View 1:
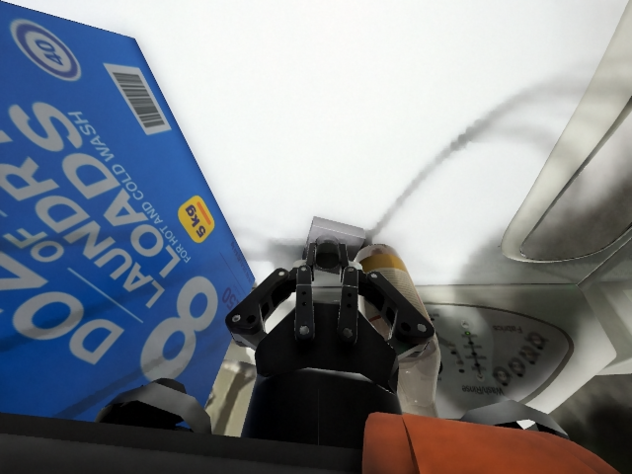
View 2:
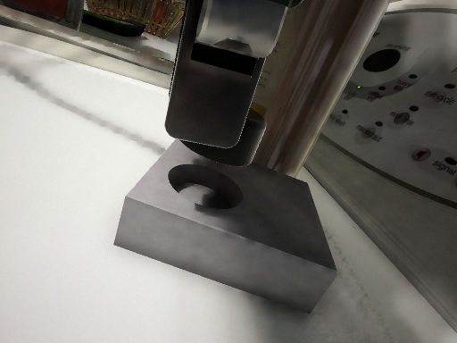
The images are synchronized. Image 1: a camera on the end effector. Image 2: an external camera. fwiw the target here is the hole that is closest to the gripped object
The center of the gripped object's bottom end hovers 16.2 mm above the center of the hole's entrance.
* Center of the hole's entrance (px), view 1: [327, 244]
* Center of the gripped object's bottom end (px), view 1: [327, 251]
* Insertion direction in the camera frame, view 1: [0.06, -0.61, 0.79]
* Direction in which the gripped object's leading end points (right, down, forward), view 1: [0.06, -0.64, 0.77]
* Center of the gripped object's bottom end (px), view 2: [214, 145]
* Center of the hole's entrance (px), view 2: [206, 184]
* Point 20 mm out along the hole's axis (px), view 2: [224, 137]
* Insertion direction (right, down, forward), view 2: [-0.35, 0.84, 0.41]
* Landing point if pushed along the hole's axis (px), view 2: [201, 182]
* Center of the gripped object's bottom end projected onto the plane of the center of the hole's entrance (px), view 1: [327, 242]
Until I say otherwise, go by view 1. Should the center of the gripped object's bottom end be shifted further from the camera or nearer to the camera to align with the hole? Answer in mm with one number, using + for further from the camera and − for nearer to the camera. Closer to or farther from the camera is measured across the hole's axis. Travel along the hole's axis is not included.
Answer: 2.2
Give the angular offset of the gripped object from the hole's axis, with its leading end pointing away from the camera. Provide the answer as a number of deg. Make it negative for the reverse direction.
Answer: -2
